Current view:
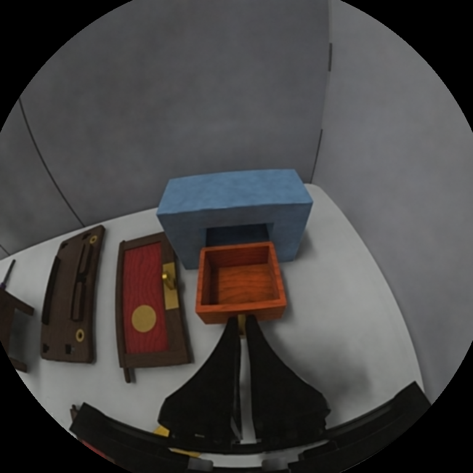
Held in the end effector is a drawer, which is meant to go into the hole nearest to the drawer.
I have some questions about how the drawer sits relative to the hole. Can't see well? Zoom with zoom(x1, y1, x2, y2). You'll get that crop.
zoom(120, 200, 310, 390)
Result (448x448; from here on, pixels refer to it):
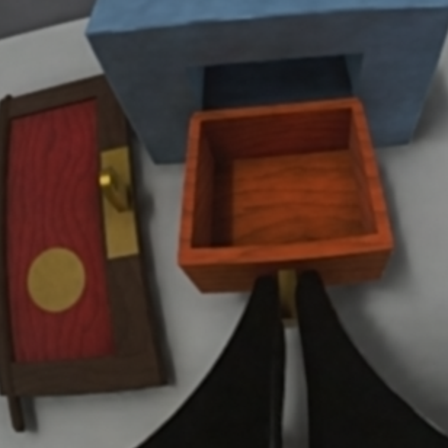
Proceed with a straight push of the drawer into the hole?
No. Swing the drawer's back end 5.0 deg to the far side, pivoting on its leading end. Shift the drawer 10.9 mm to the near side. Then guide it straight in.
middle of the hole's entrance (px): [276, 87]
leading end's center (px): [278, 128]
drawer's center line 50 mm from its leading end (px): [287, 272]
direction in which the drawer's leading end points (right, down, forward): [-0.05, -0.71, 0.70]
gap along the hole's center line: 8.6 mm
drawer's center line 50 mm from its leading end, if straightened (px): [289, 276]
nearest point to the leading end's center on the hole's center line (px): [278, 109]
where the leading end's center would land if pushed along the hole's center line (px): [276, 108]
